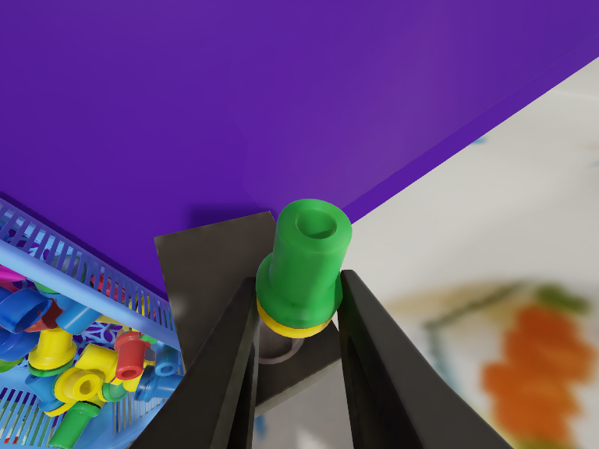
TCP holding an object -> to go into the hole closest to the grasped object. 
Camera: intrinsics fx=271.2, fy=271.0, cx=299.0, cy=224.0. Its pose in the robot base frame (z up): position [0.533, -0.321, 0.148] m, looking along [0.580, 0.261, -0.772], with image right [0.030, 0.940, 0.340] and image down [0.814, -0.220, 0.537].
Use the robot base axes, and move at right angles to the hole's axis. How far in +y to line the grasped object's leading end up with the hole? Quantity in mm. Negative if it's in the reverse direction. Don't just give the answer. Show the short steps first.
Move right ≈ -5.2 mm, along [0.29, 0.79, 0.55]
Move away from the camera ≈ -0.1 mm, along [-0.15, 0.60, -0.79]
y: -5.2 × 0.79 + -0.1 × 0.6 = -4.2 mm
=> -4.2

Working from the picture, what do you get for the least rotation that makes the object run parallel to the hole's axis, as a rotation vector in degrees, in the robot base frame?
[-1, 3, -3]

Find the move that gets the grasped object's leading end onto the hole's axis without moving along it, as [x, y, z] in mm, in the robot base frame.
[-1.5, -4.2, -2.8]

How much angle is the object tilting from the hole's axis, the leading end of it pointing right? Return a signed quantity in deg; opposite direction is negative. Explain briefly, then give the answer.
Leading end at (295, 298)
30 mm back along its center line: (314, 226)
If it were straight, that would be at (325, 231)
The difference has a component of 11.5 px left
At about 4.97 px/mm, that's 11.5 / 4.97 = 2.3 mm
Its rear end leans asin(2.3 / 30) = 4° that way, so its leading end points right
=> 4
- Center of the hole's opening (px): (269, 321)
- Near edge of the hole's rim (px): (255, 356)
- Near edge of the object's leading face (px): (282, 336)
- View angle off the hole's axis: 22 degrees
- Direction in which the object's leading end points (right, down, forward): [-0.14, 0.68, 0.72]
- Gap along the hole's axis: 21.8 mm
